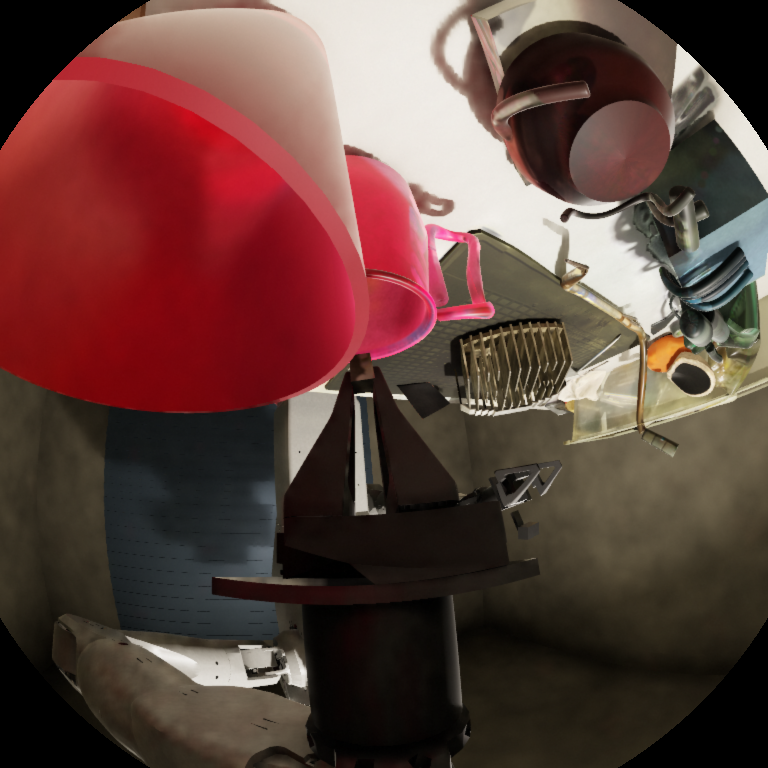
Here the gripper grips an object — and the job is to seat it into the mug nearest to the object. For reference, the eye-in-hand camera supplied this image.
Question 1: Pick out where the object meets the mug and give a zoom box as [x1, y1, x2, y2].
[160, 100, 540, 480]
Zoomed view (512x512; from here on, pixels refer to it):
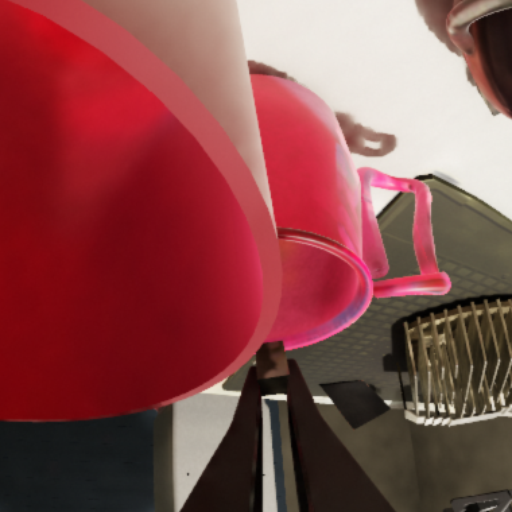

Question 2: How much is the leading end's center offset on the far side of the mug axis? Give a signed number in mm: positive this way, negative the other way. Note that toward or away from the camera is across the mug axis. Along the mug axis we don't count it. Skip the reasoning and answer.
-5.4

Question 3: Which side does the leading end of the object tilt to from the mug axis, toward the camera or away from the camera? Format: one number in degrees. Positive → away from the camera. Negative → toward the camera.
4.4

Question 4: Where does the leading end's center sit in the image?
[269, 352]

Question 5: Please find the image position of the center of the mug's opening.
[254, 306]

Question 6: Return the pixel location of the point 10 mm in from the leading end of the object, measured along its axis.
[271, 377]

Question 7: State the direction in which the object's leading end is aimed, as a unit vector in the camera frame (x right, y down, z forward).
[-0.09, -0.92, 0.39]

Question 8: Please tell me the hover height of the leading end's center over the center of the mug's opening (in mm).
22.4 mm

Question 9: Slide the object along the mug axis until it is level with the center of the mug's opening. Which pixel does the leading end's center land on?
[266, 299]

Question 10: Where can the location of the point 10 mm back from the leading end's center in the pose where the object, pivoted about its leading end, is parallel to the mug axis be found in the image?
[271, 378]
